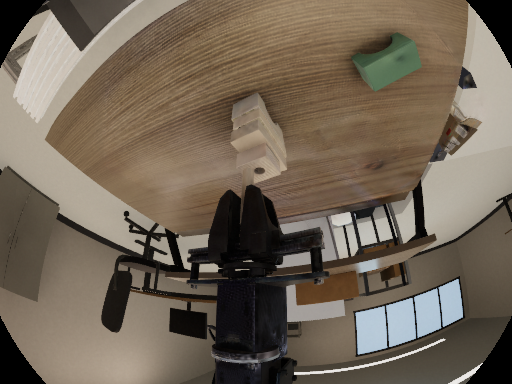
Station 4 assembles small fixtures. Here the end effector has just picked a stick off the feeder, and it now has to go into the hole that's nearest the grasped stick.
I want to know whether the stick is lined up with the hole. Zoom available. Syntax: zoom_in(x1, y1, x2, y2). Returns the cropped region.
zoom_in(210, 110, 310, 210)
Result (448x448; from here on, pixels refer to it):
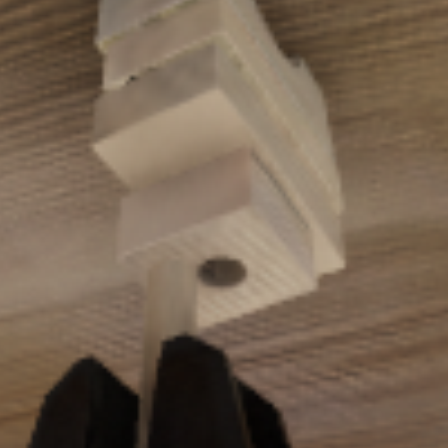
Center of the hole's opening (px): (222, 274)
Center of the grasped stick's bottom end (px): (172, 274)
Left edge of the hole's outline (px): (197, 274)
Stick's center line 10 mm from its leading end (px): (170, 318)
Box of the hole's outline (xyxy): [197, 258, 246, 289]
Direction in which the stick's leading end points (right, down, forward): [0.01, -0.84, 0.55]
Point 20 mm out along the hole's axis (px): (224, 359)
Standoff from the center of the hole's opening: 6.3 mm
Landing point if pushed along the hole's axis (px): (172, 248)
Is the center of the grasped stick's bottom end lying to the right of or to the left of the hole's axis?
Left
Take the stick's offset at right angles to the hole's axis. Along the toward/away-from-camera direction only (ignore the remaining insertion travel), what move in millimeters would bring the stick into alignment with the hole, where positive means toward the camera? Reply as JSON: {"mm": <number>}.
{"mm": -8.1}
